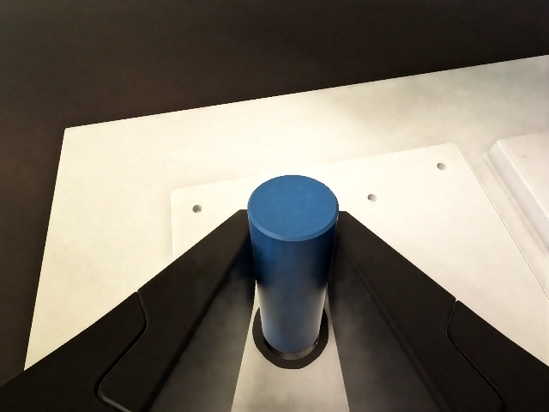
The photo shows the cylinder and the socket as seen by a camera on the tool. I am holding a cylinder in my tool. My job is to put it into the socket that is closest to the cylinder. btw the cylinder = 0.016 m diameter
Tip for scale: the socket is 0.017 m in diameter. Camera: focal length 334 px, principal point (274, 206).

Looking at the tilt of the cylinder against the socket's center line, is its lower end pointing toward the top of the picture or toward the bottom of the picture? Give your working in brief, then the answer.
Lower end at (290, 324)
30 mm back along its center line: (291, 264)
If it were straight, that would be at (293, 297)
The difference has a component of 33.9 px toward the top of the picture
At about 4.68 px/mm, that's 33.9 / 4.68 = 7.2 mm
Its upper end leans asin(7.2 / 30) = 14° that way, so its lower end points toward the bottom of the picture
So: down
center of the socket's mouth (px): (290, 327)
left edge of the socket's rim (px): (260, 327)
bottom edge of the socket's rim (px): (291, 360)
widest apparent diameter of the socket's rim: 63 px
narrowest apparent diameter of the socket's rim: 59 px
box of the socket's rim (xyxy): [261, 297, 320, 359]
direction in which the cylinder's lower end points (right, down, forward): [0.03, 0.69, 0.72]
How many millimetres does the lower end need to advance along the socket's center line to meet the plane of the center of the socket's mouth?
Can't tell exactly from nearly end-on: about 0 to 5 mm. A look from the side would settle it.
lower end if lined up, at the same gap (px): (290, 325)
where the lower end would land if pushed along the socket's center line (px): (290, 326)
